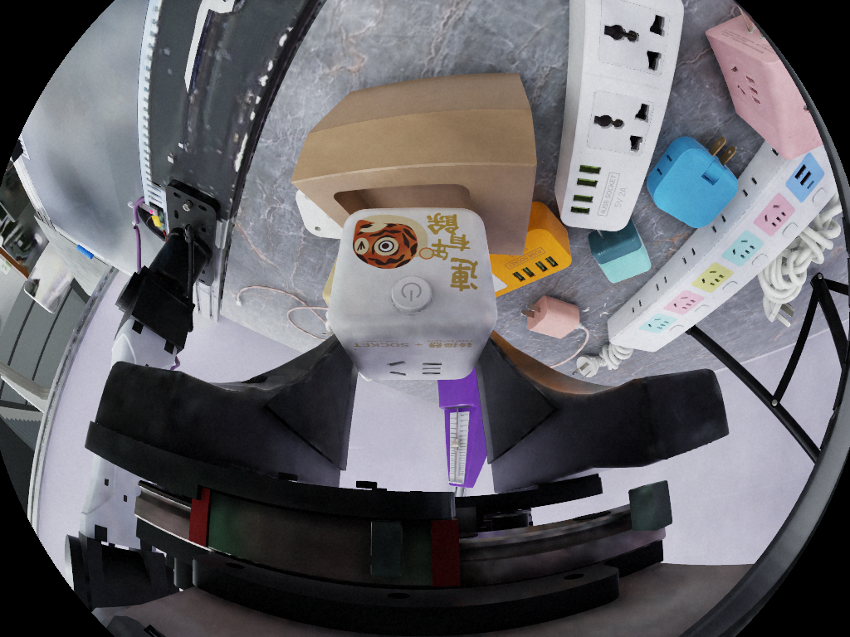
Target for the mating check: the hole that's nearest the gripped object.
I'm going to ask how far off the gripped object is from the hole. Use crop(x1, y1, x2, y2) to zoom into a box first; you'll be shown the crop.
crop(250, 100, 560, 410)
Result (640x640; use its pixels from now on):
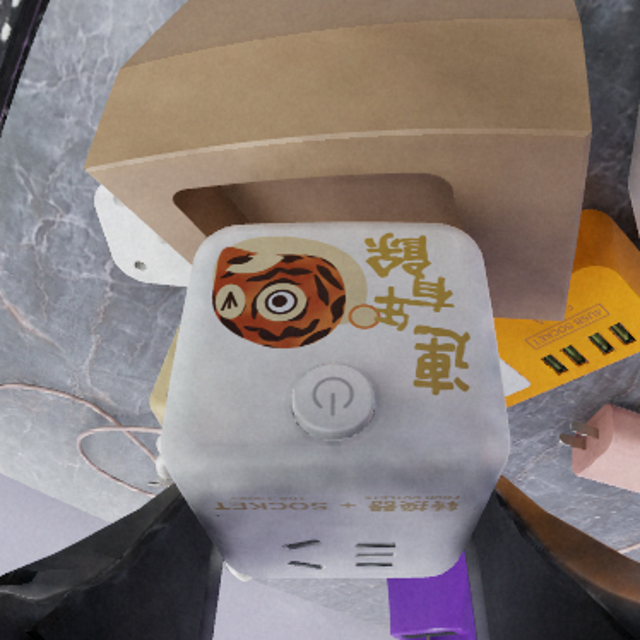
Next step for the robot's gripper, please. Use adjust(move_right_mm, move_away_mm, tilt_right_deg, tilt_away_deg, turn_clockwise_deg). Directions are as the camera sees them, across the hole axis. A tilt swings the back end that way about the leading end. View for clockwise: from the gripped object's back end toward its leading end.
adjust(-2.7, 1.3, -5, 19, -13)
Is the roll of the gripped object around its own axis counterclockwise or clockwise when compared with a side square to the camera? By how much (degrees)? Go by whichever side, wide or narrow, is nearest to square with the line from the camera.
2° counterclockwise
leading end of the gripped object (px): [340, 304]
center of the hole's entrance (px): [336, 248]
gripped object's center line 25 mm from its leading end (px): [339, 395]
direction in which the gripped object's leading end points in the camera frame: [-0.01, -0.89, 0.45]
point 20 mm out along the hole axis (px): [326, 324]
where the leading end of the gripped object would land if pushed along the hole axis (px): [347, 247]
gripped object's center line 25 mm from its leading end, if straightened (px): [327, 408]
